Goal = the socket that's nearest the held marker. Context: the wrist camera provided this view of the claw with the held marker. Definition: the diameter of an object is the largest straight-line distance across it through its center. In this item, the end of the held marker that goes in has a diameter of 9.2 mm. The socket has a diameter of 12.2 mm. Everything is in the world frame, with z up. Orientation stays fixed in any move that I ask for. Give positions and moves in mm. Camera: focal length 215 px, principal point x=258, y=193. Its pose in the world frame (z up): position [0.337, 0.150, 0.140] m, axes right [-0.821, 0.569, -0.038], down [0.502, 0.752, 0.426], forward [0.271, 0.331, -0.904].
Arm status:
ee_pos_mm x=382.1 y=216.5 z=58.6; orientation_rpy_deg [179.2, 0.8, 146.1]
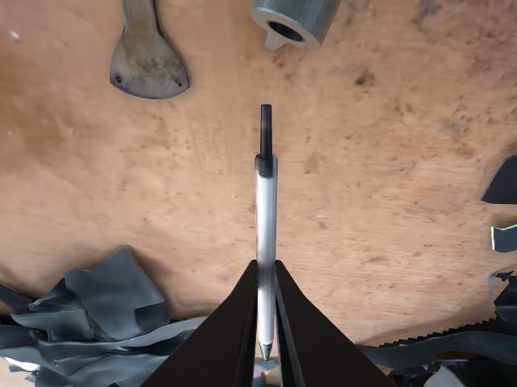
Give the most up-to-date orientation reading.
[179.2, 0.8, 146.1]

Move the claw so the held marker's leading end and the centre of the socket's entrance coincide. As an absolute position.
x=364.9 y=202.1 z=55.7
